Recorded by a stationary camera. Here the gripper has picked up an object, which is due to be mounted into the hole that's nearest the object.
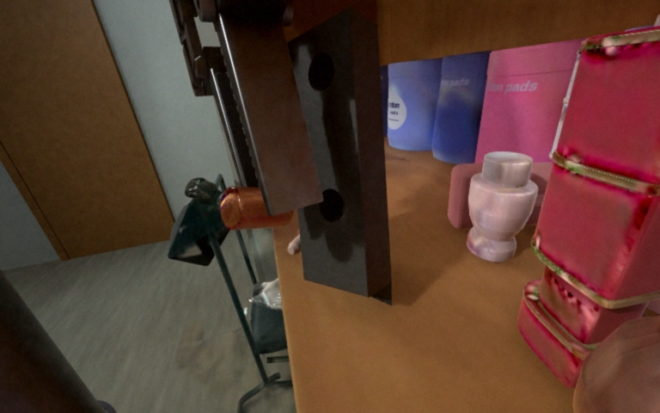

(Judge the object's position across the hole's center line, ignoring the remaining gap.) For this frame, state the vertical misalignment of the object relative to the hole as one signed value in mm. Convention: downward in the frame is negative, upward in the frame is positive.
+3.1 mm

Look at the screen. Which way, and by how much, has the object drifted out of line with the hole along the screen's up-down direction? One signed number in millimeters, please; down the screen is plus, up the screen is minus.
-3.1 mm

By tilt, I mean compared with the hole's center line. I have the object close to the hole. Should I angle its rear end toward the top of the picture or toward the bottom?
Bottom

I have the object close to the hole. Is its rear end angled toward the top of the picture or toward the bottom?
Top

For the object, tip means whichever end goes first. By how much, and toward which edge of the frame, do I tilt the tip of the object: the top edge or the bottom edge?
8° toward the top edge

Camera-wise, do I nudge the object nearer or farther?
nearer
